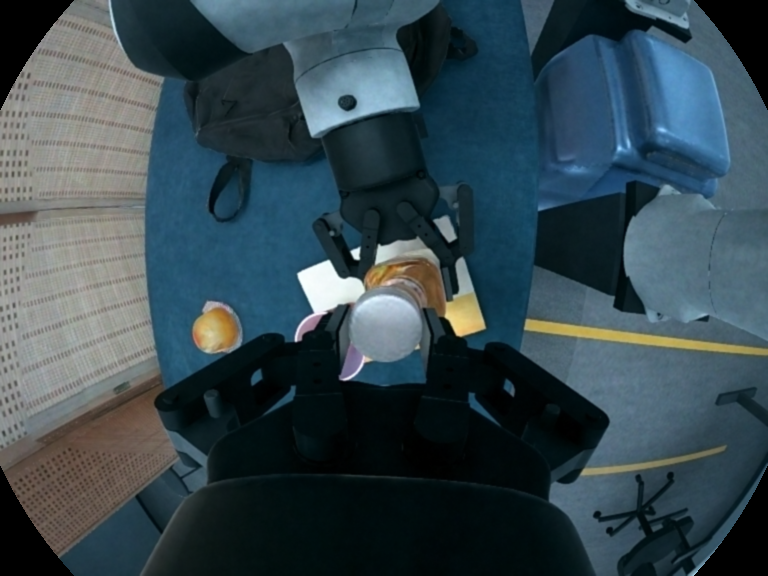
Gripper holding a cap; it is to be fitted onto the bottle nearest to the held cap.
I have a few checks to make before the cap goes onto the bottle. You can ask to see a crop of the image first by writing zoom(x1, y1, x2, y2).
zoom(320, 240, 450, 370)
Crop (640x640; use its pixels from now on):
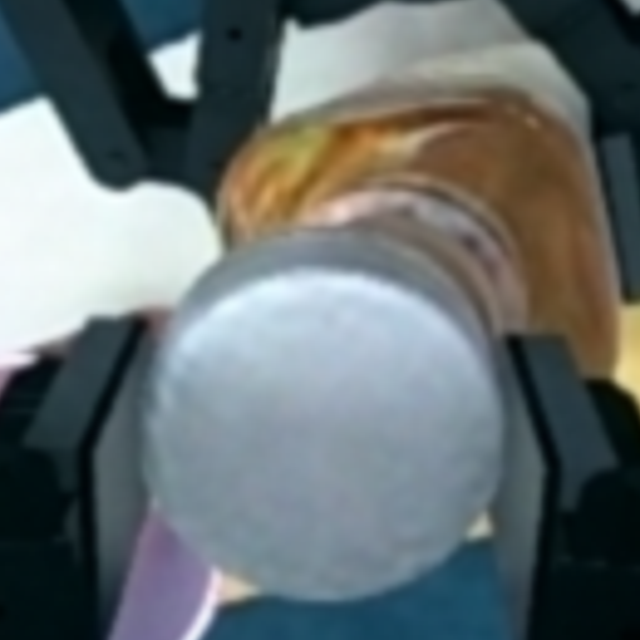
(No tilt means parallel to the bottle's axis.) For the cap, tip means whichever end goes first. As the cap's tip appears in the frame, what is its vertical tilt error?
Tip tilted up
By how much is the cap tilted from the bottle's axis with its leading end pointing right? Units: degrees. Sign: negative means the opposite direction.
-11
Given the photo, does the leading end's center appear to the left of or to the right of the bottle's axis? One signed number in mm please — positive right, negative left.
-1.8
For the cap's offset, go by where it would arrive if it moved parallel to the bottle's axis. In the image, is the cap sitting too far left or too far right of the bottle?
Left
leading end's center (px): (324, 385)
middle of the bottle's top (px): (374, 349)
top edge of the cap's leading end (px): (324, 222)
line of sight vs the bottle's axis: 18°
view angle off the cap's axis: 22°
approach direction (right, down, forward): [0.21, -0.18, 0.96]
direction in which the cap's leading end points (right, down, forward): [0.02, -0.28, 0.96]
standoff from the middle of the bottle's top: 23.0 mm
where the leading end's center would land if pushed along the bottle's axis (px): (360, 335)
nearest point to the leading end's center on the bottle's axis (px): (339, 400)
